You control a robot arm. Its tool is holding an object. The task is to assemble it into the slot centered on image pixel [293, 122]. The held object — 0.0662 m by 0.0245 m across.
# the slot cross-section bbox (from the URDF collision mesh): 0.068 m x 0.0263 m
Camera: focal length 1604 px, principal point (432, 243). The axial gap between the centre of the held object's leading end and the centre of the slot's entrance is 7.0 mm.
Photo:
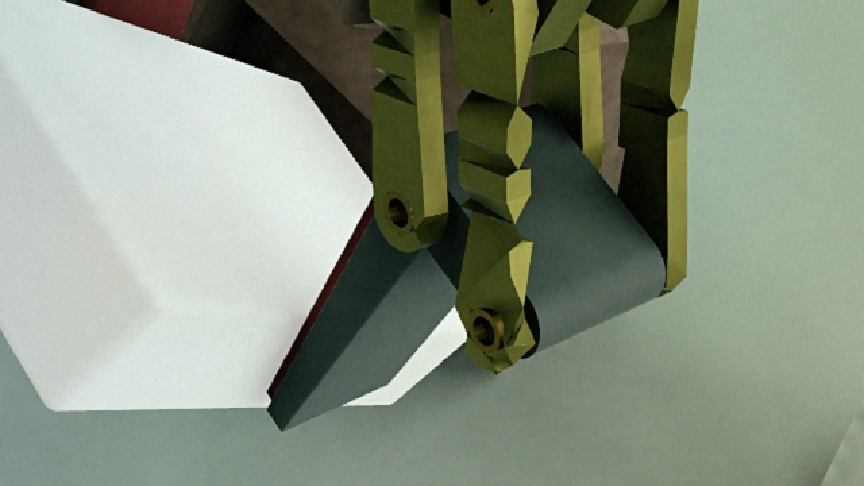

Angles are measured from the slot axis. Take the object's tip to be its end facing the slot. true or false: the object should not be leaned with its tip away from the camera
true
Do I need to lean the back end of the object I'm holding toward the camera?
No.
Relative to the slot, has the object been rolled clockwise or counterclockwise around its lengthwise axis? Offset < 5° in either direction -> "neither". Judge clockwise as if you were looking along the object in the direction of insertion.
clockwise
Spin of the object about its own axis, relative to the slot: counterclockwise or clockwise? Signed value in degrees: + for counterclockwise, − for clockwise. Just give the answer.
-10
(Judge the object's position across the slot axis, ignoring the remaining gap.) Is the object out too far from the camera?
No
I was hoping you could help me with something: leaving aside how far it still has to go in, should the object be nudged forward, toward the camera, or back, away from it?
back
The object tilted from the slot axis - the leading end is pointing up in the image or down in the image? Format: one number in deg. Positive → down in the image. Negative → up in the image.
12
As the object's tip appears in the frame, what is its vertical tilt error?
Tip tilted down
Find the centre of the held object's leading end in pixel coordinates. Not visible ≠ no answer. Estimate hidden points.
(344, 240)
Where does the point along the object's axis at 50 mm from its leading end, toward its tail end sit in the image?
(207, 215)
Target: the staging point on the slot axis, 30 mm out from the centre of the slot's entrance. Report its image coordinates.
(189, 135)
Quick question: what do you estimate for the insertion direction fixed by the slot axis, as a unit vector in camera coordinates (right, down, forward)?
[0.60, -0.14, 0.79]
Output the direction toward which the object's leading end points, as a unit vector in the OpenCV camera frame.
[0.43, 0.08, 0.90]
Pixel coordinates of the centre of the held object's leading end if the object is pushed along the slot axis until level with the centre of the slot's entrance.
(366, 235)
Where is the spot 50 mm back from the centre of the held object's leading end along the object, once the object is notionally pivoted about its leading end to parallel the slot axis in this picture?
(161, 280)
